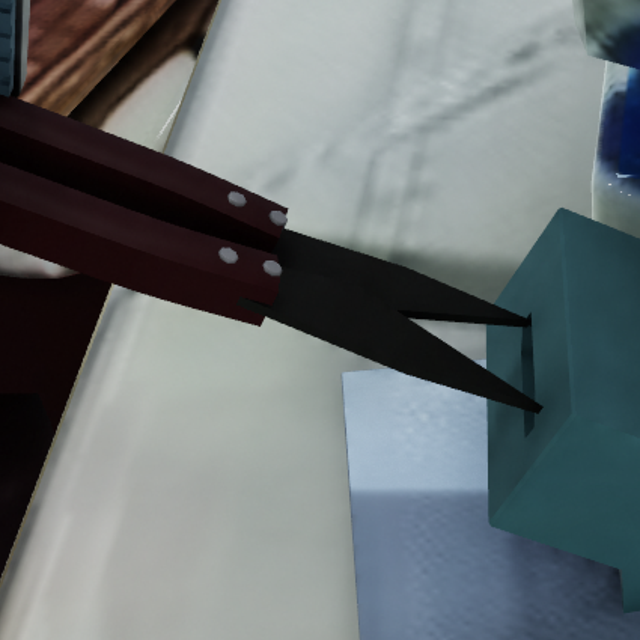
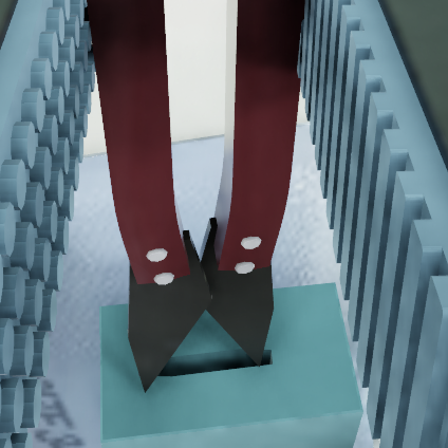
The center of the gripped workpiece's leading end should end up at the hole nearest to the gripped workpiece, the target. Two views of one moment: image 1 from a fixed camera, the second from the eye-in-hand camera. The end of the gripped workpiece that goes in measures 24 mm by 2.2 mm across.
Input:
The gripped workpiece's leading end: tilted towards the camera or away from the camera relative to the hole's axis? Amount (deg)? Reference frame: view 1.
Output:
1 deg towards
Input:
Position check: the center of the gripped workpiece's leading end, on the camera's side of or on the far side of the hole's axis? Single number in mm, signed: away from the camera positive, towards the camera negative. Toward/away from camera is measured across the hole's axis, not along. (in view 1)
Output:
-2.3
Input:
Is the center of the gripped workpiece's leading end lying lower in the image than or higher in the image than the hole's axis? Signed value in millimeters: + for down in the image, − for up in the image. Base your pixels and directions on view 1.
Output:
-1.5
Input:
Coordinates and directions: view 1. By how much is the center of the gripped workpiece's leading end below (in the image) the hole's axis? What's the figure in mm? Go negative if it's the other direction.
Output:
-1.5
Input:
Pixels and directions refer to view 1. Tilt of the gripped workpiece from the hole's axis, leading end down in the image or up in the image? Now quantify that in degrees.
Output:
0 deg
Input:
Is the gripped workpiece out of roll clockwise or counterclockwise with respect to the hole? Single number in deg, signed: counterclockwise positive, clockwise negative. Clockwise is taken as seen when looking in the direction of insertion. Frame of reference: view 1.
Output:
7
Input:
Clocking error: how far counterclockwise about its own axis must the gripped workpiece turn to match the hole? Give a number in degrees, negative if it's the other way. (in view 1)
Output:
-7
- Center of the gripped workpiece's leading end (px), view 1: (535,365)
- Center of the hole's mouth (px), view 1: (528,373)
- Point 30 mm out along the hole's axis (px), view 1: (352,309)
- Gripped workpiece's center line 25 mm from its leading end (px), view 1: (388,312)
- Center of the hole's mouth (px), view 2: (205,362)
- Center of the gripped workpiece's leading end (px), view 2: (202,376)
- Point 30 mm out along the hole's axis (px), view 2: (204,282)
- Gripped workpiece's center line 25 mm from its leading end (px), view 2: (201,310)
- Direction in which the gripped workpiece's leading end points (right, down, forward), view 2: [-0.03, 0.71, 0.70]
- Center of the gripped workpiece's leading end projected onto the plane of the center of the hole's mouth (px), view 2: (202,376)
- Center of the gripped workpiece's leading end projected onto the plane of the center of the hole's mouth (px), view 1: (536,366)
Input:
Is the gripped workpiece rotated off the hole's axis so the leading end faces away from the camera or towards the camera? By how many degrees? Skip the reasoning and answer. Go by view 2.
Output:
0 deg
